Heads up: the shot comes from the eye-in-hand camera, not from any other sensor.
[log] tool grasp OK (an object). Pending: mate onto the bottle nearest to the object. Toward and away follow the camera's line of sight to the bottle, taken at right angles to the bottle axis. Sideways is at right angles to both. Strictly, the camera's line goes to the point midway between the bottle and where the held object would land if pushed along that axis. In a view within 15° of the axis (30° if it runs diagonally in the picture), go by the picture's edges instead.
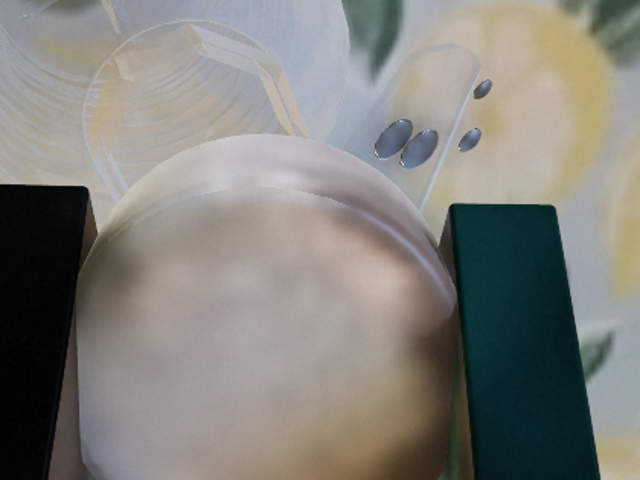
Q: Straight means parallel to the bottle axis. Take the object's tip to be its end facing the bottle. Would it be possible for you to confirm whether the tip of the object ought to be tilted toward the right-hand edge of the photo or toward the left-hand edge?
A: It ought to be tilted toward the left-hand edge.
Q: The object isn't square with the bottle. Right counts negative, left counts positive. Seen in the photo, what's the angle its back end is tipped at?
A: 10.9°
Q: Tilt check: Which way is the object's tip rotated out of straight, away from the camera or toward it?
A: The tip is rotated 7.0° away from the camera.
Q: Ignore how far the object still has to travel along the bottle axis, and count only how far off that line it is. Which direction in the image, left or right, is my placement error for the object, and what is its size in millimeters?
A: Left, 2 mm
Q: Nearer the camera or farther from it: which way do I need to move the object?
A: Nearer the camera.
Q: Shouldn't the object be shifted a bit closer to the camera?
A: Yes
